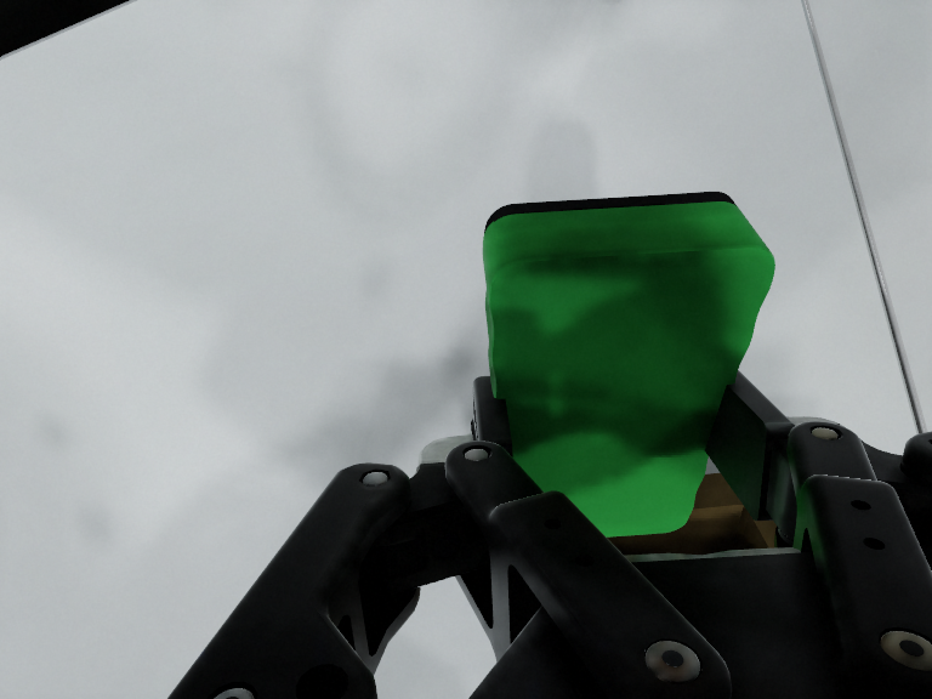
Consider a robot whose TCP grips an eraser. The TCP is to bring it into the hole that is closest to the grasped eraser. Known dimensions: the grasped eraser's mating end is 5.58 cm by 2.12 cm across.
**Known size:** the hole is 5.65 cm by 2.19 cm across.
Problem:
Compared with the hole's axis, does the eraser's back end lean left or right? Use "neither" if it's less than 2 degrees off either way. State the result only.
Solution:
Right
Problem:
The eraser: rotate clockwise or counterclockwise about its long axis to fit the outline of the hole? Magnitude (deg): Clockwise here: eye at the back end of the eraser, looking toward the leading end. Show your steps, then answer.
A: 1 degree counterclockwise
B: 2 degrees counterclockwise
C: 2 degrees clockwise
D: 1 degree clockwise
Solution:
Across its leading end, its midline runs from (505,514) to (665,503)
Matched to the hole, that would run from (505,516) to (664,501)
So it's rolled about 2° clockwise
Answer: B
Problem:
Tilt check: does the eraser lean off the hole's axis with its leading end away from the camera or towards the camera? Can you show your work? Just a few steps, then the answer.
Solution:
Leading end at (585,508)
50 mm back along its center line: (600,400)
If it were straight, that would be at (593,382)
The difference has a component of 15.6 px towards the camera
At about 2.52 px/mm, that's 15.6 / 2.52 = 6.2 mm
Its back end leans asin(6.2 / 50) = 7° that way, so its leading end points away from the camera
Answer: Away
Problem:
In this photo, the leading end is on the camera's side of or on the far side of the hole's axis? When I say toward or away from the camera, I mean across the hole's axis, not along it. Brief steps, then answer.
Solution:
Leading end at (585,508), hole at (668,541)
Gap along the axis ≈ 7.2 mm
Pushed straight in, it lands at (584,524)
Its miss has a component of 1.9 px away from the camera
Scale that way ≈ 2.62 px/mm
Offset = 1.9 / 2.62 = 0.7 mm
Answer: Far side
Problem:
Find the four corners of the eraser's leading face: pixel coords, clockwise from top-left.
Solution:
(502,485), (656,475), (674,534), (508,545)
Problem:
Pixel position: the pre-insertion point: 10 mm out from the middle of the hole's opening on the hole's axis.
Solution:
(672,519)
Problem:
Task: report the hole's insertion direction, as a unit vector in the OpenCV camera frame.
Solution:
[0.07, 0.80, 0.59]
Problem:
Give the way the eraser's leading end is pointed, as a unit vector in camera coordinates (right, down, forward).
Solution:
[0.05, 0.72, 0.70]
